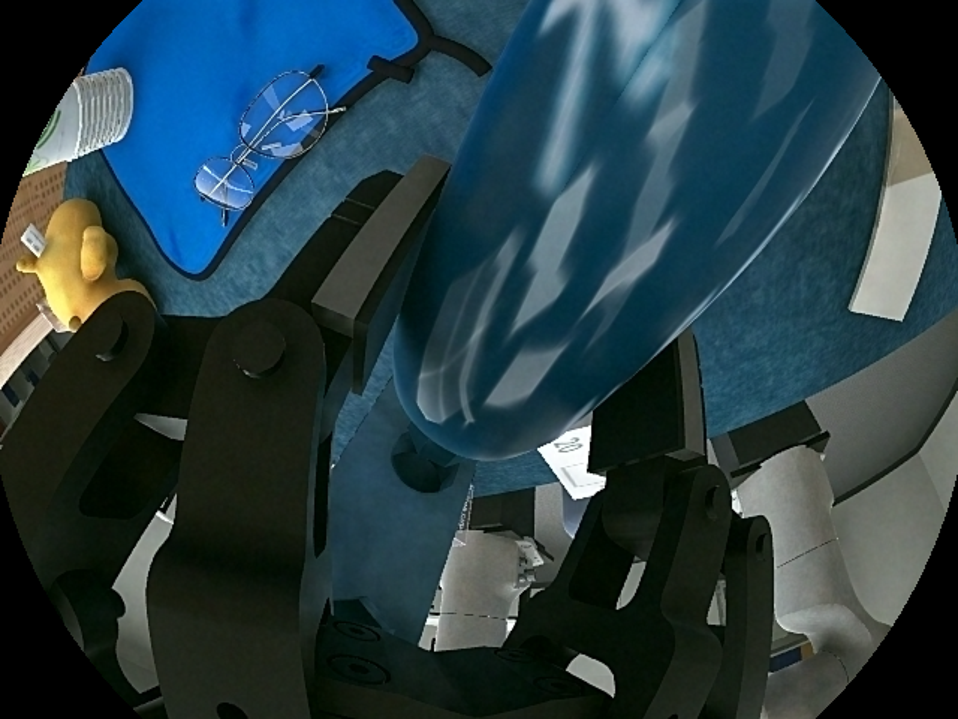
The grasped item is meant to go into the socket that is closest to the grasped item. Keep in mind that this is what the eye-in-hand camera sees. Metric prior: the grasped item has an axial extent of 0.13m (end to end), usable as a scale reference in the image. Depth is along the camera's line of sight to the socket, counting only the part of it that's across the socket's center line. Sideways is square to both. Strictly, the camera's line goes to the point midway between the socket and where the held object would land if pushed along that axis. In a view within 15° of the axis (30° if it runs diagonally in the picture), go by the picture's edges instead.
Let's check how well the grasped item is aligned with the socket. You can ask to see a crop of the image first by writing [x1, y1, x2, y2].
[320, 180, 700, 560]
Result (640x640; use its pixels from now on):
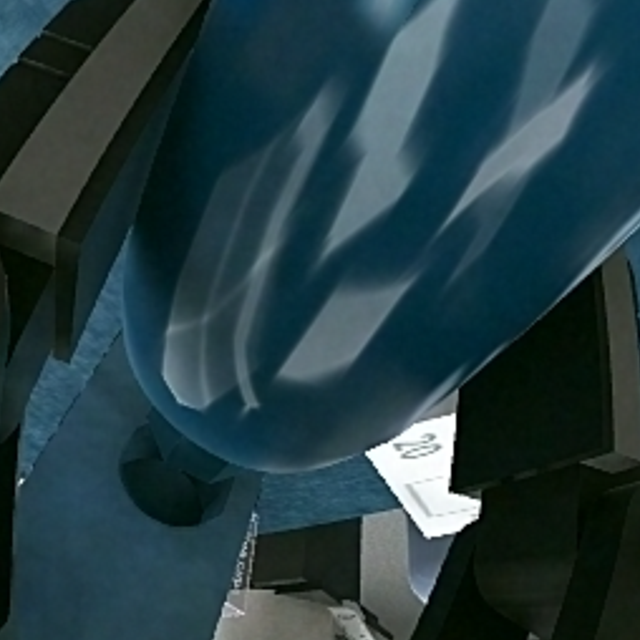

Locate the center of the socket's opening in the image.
[177, 471]

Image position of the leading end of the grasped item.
[207, 426]

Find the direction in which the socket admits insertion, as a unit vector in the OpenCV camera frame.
[-0.43, 0.65, 0.62]

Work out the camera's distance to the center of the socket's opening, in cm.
10.9 cm

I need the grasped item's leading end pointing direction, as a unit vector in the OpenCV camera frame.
[-0.37, 0.58, 0.72]

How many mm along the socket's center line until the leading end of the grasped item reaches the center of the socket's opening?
12.2 mm

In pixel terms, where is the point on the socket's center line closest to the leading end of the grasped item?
[200, 440]

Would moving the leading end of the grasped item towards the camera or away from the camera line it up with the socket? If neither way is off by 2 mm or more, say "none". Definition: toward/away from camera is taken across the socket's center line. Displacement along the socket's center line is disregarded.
towards

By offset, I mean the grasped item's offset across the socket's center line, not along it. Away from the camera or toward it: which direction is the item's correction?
Toward the camera.

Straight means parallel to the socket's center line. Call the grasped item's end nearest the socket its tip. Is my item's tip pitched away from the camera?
Yes.

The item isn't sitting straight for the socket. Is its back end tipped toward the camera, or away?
Toward
